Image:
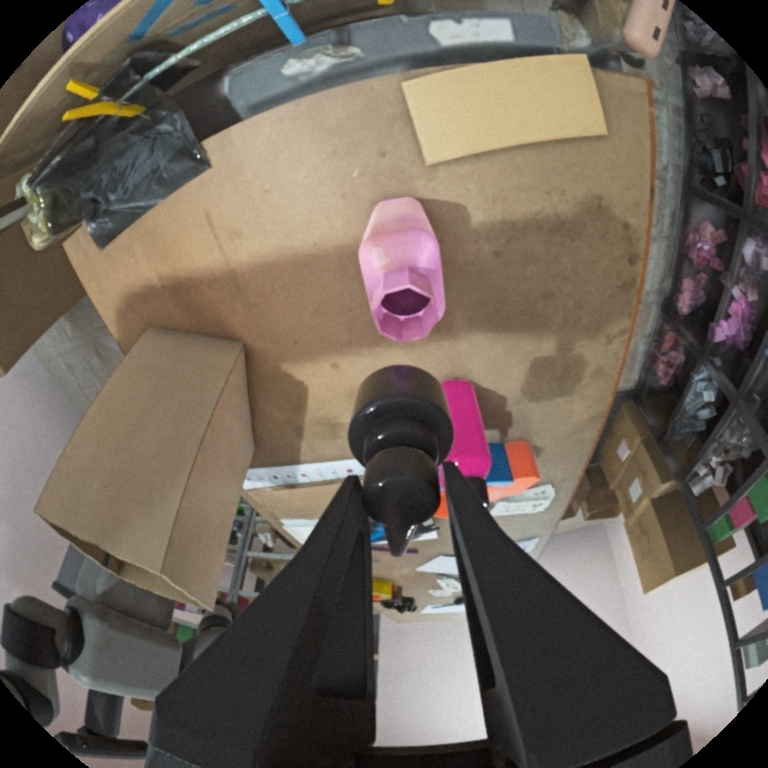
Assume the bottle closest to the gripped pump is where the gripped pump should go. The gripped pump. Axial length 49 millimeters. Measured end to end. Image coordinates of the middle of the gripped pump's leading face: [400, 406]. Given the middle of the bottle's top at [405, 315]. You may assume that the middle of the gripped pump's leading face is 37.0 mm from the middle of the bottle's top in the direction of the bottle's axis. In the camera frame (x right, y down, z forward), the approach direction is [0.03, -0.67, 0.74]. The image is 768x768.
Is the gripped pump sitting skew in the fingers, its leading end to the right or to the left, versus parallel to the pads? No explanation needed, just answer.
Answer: right

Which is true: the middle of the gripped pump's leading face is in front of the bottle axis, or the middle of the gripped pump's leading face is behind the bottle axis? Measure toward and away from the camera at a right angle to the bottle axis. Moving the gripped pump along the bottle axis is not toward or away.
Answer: behind

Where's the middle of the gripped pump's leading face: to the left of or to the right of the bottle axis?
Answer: left

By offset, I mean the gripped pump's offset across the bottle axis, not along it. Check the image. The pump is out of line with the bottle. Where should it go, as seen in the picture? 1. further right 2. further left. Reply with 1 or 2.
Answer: 1

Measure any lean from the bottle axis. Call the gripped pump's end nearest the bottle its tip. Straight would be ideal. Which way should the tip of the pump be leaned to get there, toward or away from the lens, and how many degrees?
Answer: Toward the lens, 14°

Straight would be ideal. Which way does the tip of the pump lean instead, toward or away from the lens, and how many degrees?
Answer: Away from the lens, 14°

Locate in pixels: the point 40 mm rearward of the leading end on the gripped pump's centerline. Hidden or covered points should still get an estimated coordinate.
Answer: [401, 481]

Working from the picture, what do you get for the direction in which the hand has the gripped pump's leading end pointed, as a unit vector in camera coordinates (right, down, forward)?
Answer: [0.04, -0.47, 0.88]

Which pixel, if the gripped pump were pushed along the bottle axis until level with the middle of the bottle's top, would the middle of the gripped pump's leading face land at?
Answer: [399, 348]

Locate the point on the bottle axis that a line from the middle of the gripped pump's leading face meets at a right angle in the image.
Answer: [408, 370]

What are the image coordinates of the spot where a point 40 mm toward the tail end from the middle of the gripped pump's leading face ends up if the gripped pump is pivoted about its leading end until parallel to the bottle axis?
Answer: [401, 501]
